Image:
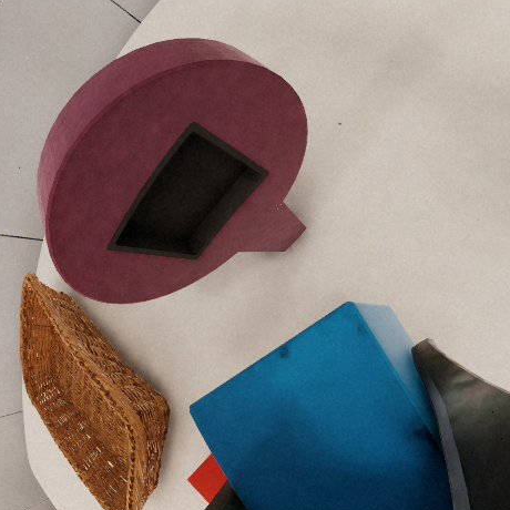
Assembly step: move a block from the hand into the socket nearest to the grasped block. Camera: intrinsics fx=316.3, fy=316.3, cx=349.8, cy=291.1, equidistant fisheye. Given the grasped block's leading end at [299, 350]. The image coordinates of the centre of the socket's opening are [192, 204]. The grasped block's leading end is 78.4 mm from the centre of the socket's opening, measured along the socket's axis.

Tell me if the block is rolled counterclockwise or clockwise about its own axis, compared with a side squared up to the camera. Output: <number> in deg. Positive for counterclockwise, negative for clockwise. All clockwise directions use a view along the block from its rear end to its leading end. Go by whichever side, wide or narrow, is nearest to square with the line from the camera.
+25
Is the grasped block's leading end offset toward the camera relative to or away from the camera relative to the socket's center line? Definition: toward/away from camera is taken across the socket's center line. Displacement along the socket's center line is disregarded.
toward
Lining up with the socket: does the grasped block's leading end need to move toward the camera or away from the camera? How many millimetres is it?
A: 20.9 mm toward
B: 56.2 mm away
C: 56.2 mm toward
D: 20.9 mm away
D
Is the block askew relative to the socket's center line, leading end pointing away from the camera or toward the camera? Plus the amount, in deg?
0°
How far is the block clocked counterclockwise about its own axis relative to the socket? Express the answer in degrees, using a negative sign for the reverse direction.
-1
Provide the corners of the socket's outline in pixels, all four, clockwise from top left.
[192, 130], [263, 175], [196, 255], [114, 244]
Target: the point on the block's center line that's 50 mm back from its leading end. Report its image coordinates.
[391, 495]
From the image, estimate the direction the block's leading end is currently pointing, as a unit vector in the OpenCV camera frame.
[-0.52, -0.83, 0.19]
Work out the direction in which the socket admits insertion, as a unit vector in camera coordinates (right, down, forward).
[-0.67, -0.73, 0.15]
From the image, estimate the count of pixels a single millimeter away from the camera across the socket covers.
1.4
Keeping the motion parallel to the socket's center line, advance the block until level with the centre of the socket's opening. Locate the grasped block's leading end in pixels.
[169, 180]
